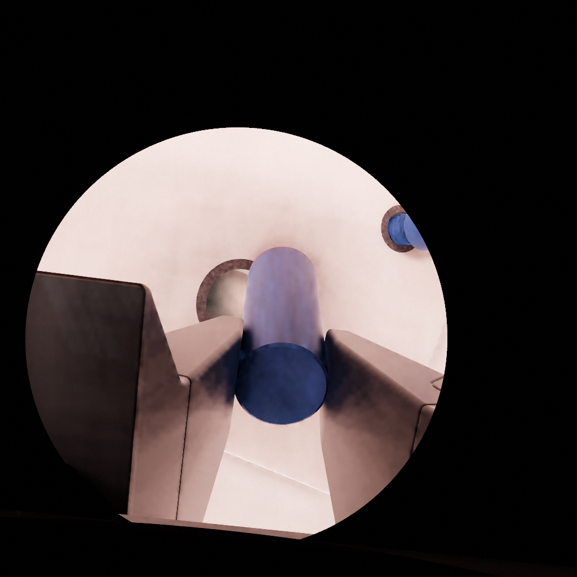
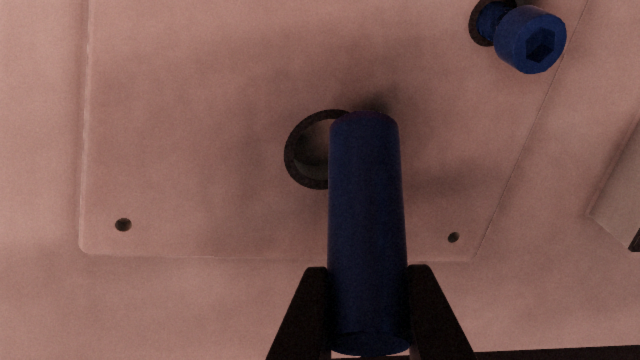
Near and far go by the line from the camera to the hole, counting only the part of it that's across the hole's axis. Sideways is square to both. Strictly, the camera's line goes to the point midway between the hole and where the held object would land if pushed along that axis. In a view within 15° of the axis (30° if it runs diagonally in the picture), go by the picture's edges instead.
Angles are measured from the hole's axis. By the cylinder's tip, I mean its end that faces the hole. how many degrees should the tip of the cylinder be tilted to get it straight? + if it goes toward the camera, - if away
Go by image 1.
+22°
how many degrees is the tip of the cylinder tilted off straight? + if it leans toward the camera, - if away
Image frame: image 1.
-22°
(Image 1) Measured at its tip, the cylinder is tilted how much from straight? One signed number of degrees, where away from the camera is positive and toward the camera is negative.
+22°
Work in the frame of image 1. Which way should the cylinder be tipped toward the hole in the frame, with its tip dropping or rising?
dropping
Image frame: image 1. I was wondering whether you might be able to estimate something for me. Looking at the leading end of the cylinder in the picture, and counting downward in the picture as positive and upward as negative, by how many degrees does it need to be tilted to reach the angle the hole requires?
+23°
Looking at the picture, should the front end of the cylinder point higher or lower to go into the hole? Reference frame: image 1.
lower
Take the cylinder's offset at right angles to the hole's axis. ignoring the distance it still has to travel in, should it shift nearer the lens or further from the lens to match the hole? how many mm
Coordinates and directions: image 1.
nearer the lens, 8.1 mm
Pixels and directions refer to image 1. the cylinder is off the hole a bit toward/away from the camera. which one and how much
away, 8.1 mm
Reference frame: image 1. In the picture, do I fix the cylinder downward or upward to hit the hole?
Fix it downward in the picture.
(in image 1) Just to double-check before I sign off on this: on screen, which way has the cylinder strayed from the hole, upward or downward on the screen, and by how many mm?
Upward, 6.3 mm
